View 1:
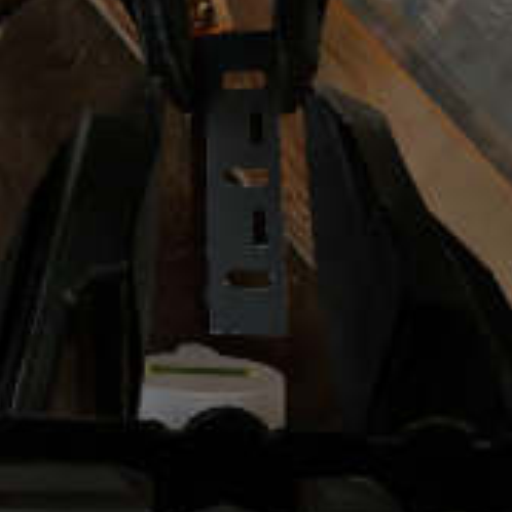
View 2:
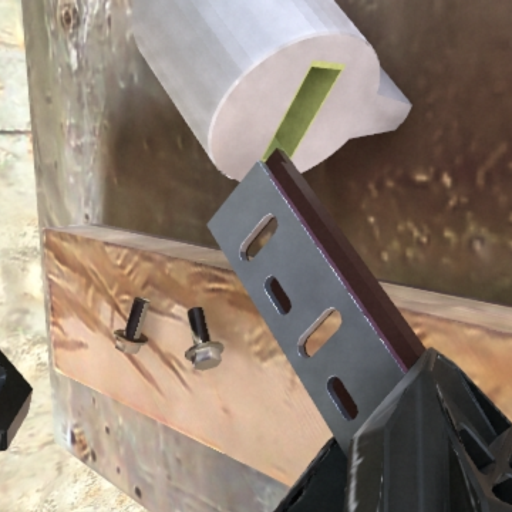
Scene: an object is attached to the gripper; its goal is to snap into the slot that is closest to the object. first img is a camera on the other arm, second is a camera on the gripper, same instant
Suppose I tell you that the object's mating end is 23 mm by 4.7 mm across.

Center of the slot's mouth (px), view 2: (300, 115)
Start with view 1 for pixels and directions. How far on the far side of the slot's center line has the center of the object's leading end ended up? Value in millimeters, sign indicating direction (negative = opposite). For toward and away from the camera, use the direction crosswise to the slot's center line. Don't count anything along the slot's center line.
-18.9
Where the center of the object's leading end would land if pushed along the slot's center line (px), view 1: (239, 391)
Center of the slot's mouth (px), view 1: (200, 370)
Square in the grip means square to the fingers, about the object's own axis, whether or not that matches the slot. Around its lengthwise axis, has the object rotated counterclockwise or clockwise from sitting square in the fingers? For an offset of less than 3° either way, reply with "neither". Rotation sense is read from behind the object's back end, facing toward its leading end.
Clockwise
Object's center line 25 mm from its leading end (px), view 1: (238, 229)
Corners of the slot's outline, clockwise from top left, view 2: (311, 66), (341, 69), (290, 158), (261, 159)
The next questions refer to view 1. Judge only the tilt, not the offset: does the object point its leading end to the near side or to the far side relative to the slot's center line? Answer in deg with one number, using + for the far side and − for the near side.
4
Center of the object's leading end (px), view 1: (241, 332)
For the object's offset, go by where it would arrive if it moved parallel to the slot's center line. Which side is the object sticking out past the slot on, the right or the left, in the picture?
right
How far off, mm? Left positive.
-10.1 mm
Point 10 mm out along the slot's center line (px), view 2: (322, 146)
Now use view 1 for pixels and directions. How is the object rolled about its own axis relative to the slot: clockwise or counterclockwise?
Clockwise
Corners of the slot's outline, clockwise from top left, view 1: (150, 365), (248, 369), (252, 377), (149, 372)
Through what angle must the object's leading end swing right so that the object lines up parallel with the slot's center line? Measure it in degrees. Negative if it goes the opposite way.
-3
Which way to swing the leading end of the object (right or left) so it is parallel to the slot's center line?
Left
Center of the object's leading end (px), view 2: (244, 188)
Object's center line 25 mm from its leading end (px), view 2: (301, 274)
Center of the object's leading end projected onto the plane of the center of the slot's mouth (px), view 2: (214, 143)
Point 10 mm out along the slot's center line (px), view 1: (202, 331)
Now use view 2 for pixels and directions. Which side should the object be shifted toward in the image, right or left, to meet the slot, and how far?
Right, 19.3 mm
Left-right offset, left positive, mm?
19.3 mm
